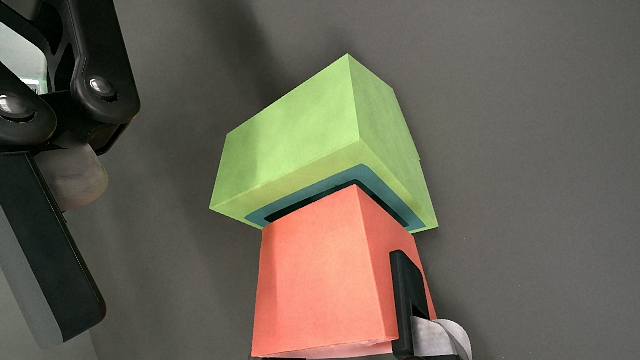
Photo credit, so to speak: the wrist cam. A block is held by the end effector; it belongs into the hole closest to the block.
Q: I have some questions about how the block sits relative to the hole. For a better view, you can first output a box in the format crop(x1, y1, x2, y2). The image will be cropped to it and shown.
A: crop(210, 70, 500, 360)
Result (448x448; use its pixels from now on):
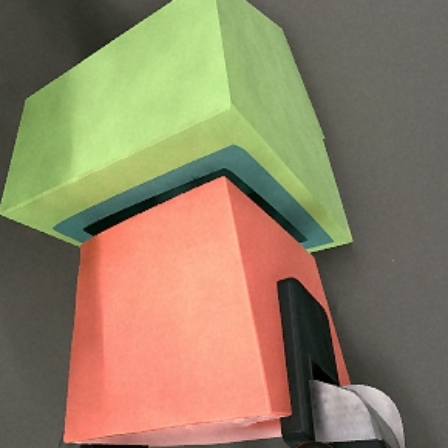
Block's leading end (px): [197, 249]
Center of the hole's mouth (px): [197, 234]
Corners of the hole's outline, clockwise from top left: [72, 227], [227, 166], [309, 240], [178, 274]
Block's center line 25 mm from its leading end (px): [202, 320]
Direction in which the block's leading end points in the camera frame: [-0.02, -0.79, 0.62]
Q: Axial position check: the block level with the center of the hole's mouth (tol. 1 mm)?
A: No
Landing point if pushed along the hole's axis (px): [196, 229]
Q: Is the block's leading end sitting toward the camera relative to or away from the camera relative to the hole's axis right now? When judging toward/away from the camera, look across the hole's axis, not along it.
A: Toward
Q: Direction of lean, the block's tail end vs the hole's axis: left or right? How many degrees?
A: 0°
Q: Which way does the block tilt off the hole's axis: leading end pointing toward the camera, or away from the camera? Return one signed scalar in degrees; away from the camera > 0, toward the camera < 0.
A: 5
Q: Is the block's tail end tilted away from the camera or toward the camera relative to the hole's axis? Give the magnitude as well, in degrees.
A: 5° toward
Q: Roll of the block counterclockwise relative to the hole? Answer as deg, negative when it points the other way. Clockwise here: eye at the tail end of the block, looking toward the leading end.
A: 1
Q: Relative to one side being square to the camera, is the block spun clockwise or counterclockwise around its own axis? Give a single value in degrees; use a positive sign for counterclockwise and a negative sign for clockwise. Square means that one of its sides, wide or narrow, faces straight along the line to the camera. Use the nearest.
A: 32
